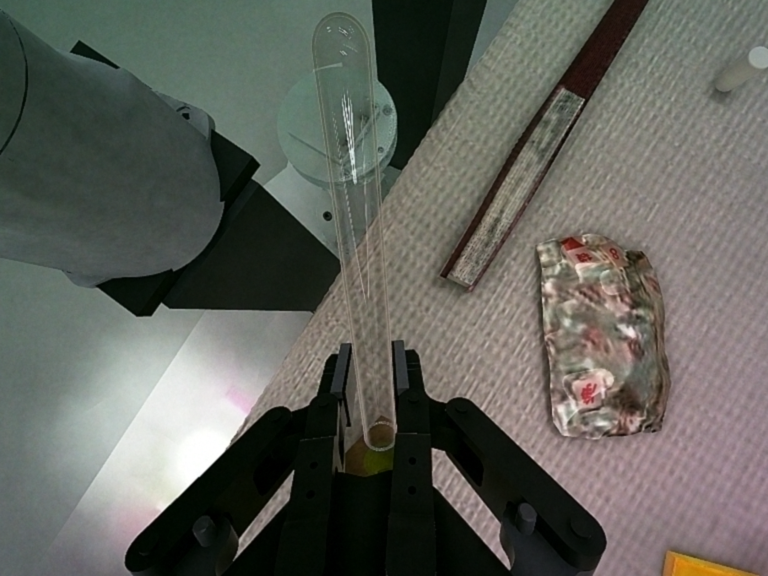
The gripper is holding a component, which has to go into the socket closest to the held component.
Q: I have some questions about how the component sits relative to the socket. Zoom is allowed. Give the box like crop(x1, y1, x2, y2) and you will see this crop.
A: crop(250, 300, 470, 520)
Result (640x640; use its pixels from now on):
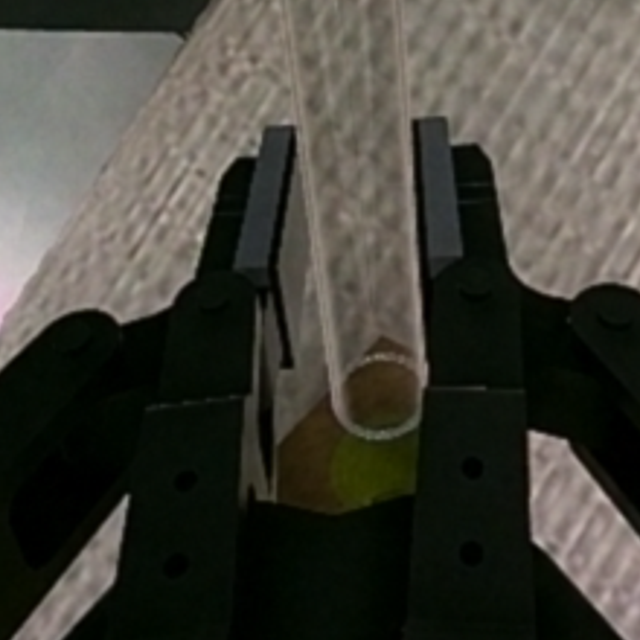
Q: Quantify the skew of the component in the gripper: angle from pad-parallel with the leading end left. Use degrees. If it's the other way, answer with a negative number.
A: 0
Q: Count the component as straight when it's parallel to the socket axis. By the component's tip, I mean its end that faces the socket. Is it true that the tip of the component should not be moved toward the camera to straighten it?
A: No
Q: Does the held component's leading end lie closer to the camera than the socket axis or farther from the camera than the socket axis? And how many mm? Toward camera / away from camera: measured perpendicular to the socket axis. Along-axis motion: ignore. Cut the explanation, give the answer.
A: 2 mm farther
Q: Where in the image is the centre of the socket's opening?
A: [392, 465]
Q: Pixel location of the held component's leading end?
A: [381, 396]
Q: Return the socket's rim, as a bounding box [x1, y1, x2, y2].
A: [342, 423, 442, 511]
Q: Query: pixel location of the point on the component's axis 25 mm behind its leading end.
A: [372, 308]
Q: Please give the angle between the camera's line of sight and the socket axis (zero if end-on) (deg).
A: 40
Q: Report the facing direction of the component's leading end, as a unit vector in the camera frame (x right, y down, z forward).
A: [0.07, 0.89, 0.45]
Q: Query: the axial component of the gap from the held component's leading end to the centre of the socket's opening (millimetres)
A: 18
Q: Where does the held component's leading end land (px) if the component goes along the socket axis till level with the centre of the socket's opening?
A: [387, 458]
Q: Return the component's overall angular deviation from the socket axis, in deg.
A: 4
